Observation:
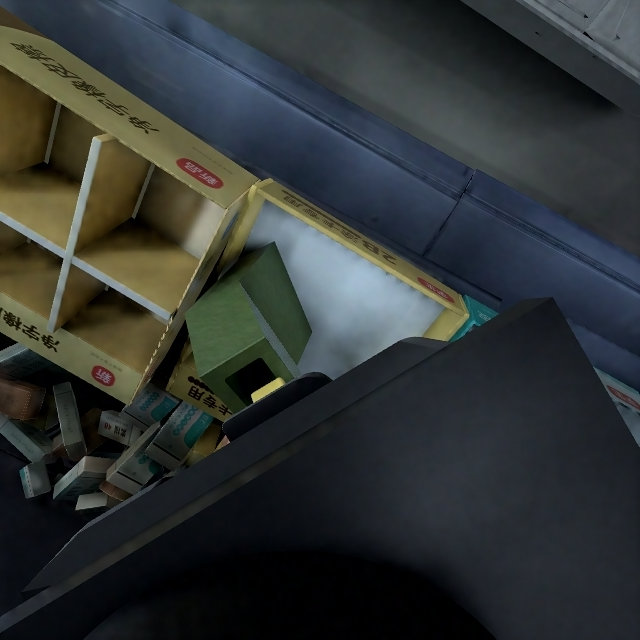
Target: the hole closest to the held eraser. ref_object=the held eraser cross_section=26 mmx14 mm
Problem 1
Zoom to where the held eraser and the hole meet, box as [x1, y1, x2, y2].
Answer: [200, 300, 370, 470]
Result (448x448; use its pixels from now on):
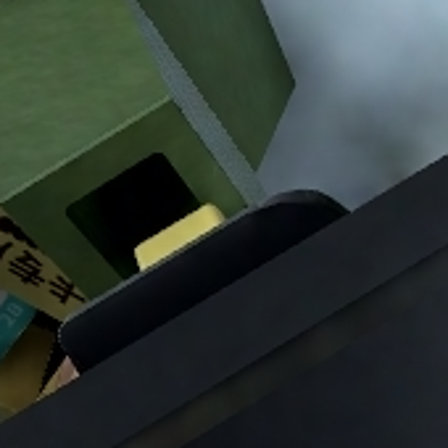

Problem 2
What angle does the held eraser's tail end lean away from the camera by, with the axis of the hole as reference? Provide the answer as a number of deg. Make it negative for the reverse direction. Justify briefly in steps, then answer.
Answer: Leading end at [207, 266]
10 mm back along its center line: [226, 313]
If it were straight, that would be at [225, 310]
The difference has a component of 3.6 px further from the camera
At about 4.55 px/mm, that's 3.6 / 4.55 = 0.8 mm
Its tail end leans asin(0.8 / 10) = 5° that way, so its leading end points nearer to the camera
=> 5

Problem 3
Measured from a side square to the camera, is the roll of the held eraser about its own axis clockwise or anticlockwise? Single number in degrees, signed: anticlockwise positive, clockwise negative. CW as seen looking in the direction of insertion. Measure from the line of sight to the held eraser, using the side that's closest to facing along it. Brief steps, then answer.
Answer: Across its leading end, its midline runs from [168, 289] to [245, 243]
Square to the camera, that would run from [165, 284] to [248, 248]
So it's rolled about 11° anticlockwise
=> 11

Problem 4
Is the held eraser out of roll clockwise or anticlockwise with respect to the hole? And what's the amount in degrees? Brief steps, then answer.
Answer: Across its leading end, its midline runs from [168, 289] to [245, 243]
Matched to the hole, that would run from [168, 289] to [245, 243]
So it's rolled about 0°
=> 0°

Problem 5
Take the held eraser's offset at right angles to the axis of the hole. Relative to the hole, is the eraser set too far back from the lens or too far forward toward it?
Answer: Too far back from the lens, 5.9 mm.

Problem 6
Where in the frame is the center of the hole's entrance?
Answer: [157, 236]

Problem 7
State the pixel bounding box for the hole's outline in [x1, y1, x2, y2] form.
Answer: [61, 149, 243, 315]

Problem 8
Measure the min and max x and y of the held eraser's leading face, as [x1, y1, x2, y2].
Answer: [129, 197, 276, 328]

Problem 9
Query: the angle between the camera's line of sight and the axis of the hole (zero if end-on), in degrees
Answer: 43°

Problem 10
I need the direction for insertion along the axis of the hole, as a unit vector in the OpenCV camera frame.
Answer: [-0.35, -0.51, 0.78]

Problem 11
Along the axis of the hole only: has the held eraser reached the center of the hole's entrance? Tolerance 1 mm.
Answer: no

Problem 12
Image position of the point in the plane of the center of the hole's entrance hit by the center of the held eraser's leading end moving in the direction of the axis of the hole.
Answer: [199, 248]

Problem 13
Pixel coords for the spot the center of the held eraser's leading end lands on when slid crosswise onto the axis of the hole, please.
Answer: [164, 254]
